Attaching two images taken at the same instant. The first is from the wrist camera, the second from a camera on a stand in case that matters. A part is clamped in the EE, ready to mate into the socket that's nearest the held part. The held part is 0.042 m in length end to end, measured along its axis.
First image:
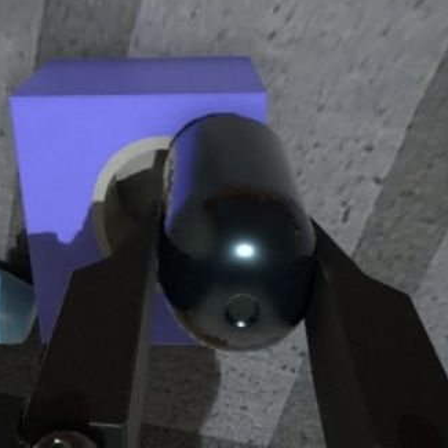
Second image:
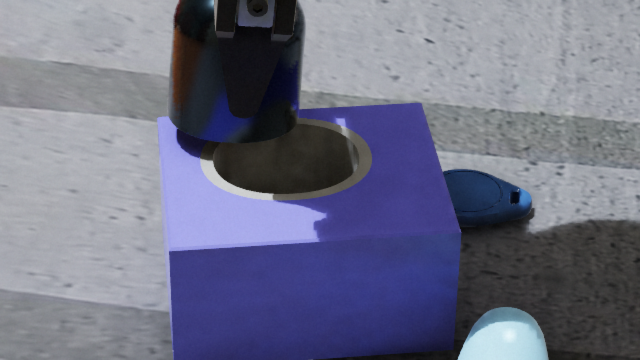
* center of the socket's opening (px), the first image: (167, 219)
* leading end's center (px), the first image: (227, 184)
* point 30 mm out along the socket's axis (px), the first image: (162, 293)
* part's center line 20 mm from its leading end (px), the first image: (233, 234)
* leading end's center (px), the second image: (232, 112)
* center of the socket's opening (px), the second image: (286, 157)
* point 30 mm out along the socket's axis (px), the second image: (286, 65)
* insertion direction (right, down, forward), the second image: [-0.01, 0.82, 0.57]
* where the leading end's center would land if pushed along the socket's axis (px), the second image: (233, 130)
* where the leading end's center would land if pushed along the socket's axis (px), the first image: (225, 173)
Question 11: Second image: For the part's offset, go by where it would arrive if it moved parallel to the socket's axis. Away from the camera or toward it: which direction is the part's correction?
Toward the camera.
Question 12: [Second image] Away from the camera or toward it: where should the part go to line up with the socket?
Toward it
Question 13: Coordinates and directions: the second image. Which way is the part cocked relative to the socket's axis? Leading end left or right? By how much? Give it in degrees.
4.5 degrees left
